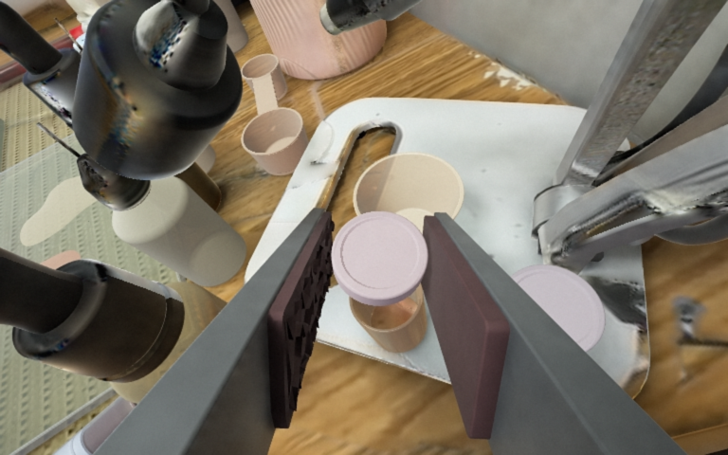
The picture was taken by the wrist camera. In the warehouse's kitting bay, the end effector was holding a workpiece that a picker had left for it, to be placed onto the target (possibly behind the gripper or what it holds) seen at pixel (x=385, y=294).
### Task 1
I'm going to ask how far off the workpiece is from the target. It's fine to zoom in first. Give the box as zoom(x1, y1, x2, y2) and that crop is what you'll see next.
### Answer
zoom(320, 170, 490, 340)
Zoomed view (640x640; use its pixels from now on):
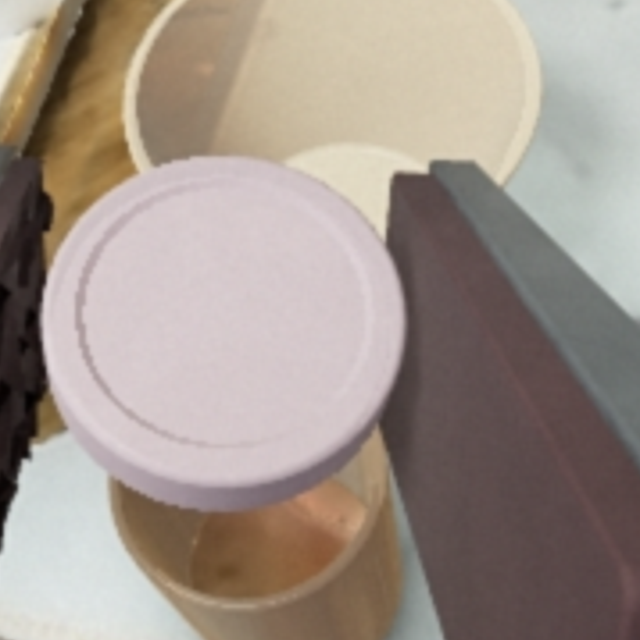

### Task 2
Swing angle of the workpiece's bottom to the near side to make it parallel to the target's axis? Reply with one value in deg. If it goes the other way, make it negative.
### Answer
5.5

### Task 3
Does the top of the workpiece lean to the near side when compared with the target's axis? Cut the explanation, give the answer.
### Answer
Yes

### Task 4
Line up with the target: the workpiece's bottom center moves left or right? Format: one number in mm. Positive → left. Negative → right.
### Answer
1.8

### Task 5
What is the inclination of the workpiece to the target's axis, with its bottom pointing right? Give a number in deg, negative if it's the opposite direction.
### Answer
-9.9

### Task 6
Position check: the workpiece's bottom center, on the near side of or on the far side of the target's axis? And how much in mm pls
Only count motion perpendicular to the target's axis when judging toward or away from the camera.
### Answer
3.6 mm to the far side

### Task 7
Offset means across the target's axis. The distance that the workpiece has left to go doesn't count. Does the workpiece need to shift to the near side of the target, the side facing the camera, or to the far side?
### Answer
near

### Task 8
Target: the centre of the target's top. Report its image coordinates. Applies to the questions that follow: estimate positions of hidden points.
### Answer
(244, 468)

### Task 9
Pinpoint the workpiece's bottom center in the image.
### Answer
(220, 341)

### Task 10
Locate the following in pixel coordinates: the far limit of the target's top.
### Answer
(196, 349)

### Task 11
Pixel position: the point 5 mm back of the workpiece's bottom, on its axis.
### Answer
(223, 311)

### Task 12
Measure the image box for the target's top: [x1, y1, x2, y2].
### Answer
[105, 339, 386, 610]

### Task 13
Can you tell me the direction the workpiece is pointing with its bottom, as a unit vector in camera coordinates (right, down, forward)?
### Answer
[0.00, 0.48, 0.88]

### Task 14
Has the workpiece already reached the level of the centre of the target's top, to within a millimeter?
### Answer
No

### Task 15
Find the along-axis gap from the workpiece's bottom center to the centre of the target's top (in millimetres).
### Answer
14.1

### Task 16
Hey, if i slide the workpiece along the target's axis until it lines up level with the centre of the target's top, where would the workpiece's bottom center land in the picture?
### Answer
(249, 418)

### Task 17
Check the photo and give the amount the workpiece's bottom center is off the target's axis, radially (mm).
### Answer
4.0
